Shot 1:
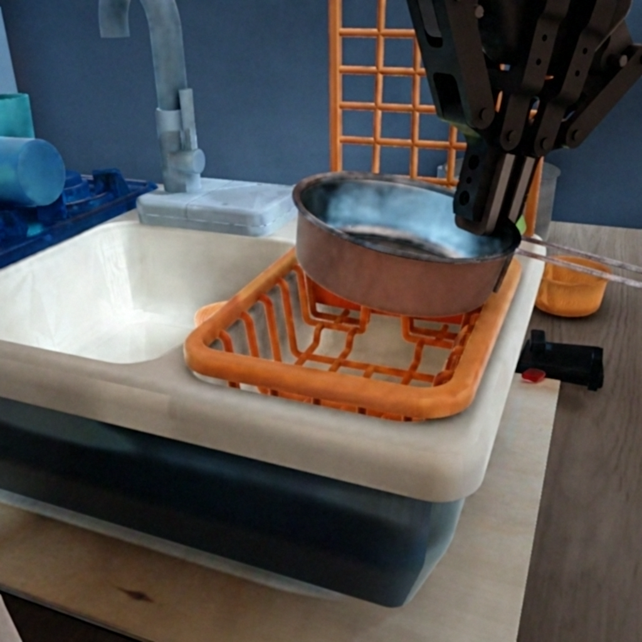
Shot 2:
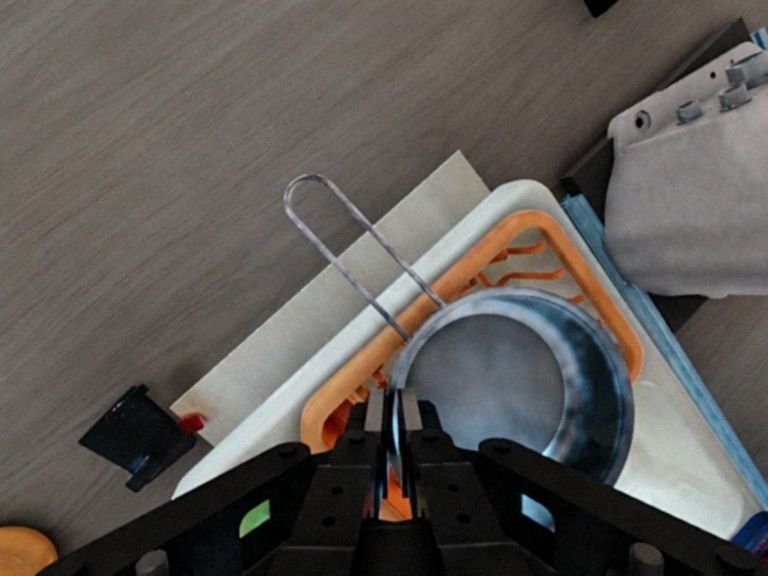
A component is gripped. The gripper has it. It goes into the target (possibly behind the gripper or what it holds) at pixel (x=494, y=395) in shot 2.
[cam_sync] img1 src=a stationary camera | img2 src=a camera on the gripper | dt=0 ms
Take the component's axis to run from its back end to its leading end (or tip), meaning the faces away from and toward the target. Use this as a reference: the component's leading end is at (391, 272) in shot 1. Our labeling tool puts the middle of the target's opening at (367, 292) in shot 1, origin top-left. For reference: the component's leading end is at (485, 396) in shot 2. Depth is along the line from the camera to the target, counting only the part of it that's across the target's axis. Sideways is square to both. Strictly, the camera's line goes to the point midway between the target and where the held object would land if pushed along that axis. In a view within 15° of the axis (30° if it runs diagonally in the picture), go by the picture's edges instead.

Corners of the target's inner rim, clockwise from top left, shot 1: (184, 344), (320, 233), (506, 253), (447, 392)
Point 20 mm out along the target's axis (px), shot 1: (368, 251)
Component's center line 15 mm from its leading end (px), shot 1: (399, 241)
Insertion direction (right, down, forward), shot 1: [0.02, 0.90, 0.44]
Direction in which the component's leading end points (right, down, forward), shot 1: [-0.16, 0.86, 0.48]
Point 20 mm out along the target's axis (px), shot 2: (517, 412)
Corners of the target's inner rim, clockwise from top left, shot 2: (308, 433), (537, 214), (644, 364), (452, 567)
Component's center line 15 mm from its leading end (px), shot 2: (498, 405)
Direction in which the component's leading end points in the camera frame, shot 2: [-0.11, 0.02, 0.99]
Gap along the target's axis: 9.7 mm
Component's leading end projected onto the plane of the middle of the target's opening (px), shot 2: (475, 388)
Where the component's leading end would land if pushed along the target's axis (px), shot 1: (391, 291)
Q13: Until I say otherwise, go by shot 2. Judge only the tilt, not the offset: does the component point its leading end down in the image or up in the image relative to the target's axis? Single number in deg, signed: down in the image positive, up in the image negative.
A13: 1
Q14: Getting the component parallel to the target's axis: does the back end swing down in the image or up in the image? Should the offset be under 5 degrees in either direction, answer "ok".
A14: ok
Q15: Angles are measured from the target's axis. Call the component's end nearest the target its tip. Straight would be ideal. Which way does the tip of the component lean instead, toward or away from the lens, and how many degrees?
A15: Away from the lens, 11°
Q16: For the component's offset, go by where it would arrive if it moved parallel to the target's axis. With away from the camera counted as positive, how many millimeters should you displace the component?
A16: 10.4 mm
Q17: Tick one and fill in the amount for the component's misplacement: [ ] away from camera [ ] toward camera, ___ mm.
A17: Toward camera, 10.4 mm
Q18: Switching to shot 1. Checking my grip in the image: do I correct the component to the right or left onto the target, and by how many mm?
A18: Left, 10.6 mm
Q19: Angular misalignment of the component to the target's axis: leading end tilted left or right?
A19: Left
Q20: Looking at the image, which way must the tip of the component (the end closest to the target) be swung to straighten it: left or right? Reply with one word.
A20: right
